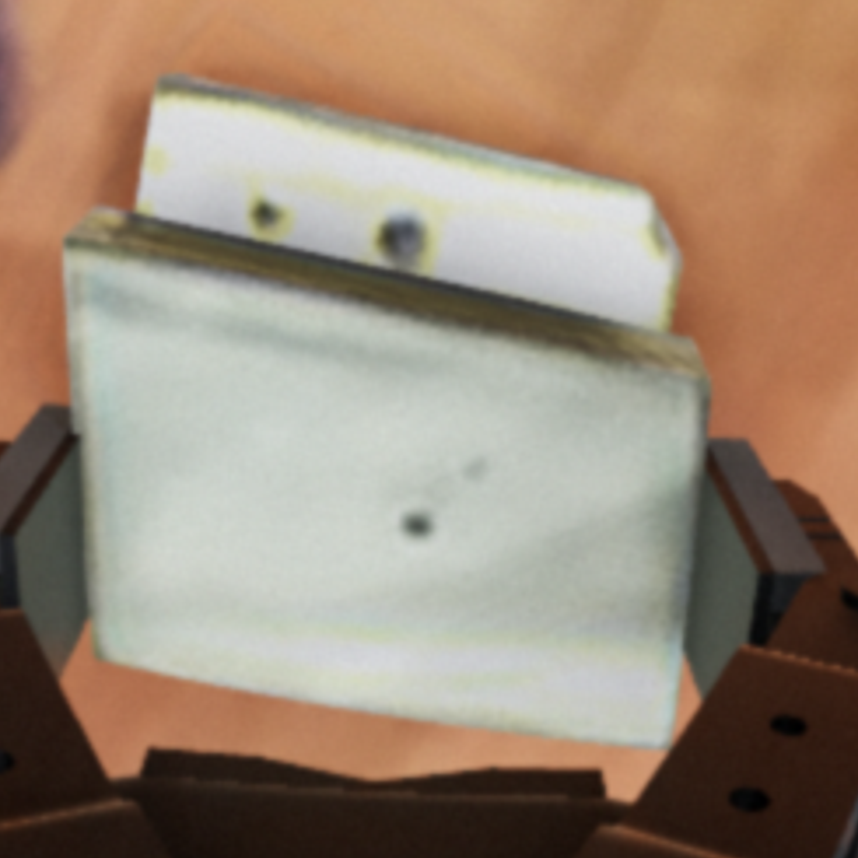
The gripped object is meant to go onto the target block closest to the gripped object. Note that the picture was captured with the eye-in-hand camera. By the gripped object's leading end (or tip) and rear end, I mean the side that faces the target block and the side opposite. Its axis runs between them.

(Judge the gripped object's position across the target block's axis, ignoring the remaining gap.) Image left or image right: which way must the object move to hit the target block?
Image right

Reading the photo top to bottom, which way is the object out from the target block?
Toward the bottom

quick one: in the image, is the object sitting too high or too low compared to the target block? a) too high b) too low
b

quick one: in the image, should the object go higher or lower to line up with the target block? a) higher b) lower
a

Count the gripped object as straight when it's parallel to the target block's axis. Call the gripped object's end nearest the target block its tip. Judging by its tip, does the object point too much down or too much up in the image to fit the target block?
up
